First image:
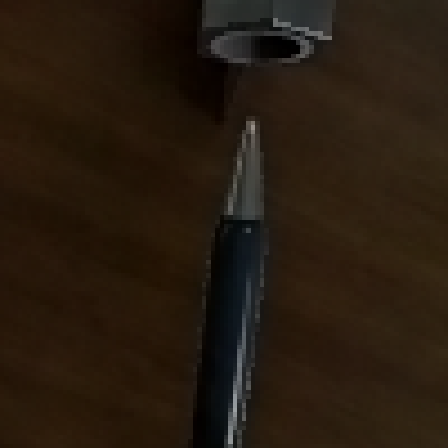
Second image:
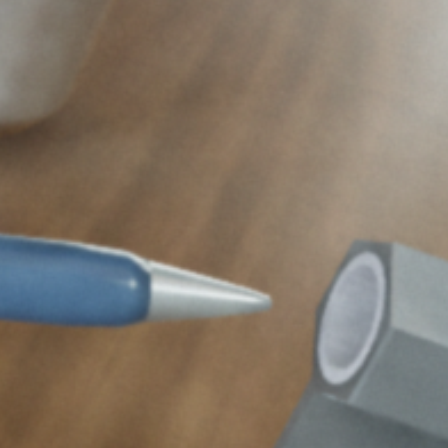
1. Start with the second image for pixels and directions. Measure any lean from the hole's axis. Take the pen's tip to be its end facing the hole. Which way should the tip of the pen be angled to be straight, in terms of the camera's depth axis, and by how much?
Away from the camera, 5.3°
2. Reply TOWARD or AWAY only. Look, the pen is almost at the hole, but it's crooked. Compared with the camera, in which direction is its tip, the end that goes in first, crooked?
TOWARD
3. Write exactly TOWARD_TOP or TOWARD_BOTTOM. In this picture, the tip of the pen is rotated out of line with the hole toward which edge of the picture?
TOWARD_TOP
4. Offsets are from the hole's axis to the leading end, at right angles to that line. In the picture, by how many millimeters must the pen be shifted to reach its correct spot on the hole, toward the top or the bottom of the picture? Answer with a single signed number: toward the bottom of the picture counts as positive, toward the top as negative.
-1.6 mm
